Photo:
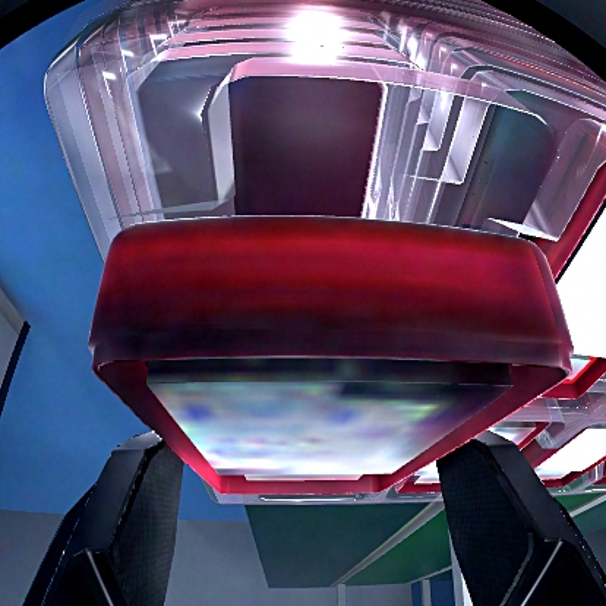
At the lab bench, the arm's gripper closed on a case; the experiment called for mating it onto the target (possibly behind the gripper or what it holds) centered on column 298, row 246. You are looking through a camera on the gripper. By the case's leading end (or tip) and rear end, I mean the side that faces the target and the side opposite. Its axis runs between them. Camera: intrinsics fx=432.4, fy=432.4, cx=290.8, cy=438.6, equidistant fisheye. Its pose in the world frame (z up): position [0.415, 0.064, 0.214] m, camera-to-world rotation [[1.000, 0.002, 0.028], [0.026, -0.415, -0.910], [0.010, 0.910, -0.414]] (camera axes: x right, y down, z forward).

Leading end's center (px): (310, 382)
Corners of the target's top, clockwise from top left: (223, 69), (390, 75), (338, 354), (247, 353)
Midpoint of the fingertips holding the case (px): (309, 429)
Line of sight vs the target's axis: 40°
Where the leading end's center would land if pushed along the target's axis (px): (305, 247)
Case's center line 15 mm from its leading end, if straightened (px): (313, 440)

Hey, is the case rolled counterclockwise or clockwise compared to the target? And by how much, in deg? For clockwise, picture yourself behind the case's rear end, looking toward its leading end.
0°

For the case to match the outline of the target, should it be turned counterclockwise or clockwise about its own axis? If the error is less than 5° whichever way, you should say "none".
none

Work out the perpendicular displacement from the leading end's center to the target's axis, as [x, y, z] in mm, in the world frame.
[-2.1, 0.2, 0.0]

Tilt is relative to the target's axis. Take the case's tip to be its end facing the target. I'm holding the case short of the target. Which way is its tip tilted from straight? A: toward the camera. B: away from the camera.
A

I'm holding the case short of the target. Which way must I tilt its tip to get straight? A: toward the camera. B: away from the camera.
B

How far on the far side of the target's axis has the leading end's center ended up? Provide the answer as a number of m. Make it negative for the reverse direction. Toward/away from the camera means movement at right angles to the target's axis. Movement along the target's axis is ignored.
0.000

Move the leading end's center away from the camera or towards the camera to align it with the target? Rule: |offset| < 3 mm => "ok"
ok

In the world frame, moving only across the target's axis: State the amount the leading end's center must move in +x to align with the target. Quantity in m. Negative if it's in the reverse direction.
-0.002

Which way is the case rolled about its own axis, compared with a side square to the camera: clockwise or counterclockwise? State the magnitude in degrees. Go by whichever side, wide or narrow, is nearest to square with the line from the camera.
Clockwise, 5°

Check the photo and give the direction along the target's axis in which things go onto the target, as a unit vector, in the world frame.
[0.00, 0.00, -1.00]
